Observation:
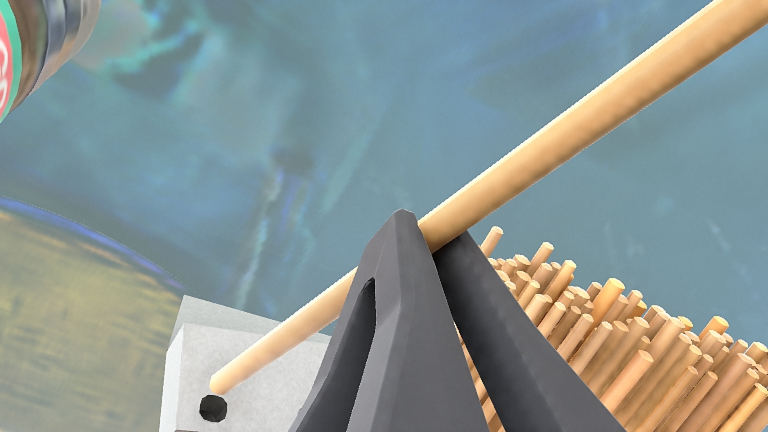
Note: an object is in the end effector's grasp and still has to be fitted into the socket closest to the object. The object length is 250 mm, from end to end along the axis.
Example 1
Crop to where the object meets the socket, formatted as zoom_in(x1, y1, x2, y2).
zoom_in(150, 302, 280, 432)
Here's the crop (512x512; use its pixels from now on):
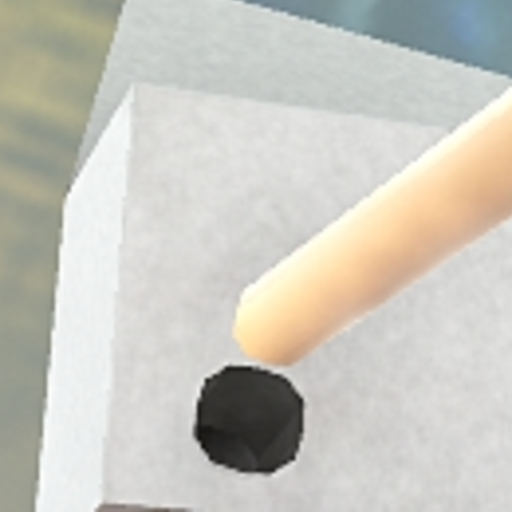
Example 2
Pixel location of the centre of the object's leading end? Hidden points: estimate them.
[274, 324]
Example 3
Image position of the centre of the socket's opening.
[250, 419]
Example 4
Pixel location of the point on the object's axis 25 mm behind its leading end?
[371, 255]
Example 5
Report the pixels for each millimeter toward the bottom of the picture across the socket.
11.0
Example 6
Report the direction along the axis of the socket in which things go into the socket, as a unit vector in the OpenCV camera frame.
[-0.44, 0.54, 0.72]
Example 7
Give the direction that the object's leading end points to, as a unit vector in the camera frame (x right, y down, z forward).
[-0.46, 0.38, 0.80]
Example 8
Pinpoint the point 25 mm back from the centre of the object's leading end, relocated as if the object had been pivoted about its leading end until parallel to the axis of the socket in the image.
[369, 200]
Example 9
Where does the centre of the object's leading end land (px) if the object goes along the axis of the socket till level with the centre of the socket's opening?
[218, 397]
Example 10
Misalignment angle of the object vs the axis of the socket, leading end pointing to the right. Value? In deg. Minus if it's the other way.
-2
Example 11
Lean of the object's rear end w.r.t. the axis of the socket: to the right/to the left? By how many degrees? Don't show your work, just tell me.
2° right
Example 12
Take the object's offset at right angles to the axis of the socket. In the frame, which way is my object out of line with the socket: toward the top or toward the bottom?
top
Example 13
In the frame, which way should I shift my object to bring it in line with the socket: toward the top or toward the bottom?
bottom
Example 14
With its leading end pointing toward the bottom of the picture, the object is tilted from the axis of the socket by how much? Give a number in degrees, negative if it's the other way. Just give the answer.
-10
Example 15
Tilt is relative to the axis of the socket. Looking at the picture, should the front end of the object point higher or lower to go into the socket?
lower
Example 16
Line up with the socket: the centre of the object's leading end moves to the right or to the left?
right
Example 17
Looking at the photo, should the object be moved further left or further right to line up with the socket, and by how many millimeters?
Further right, 3 mm
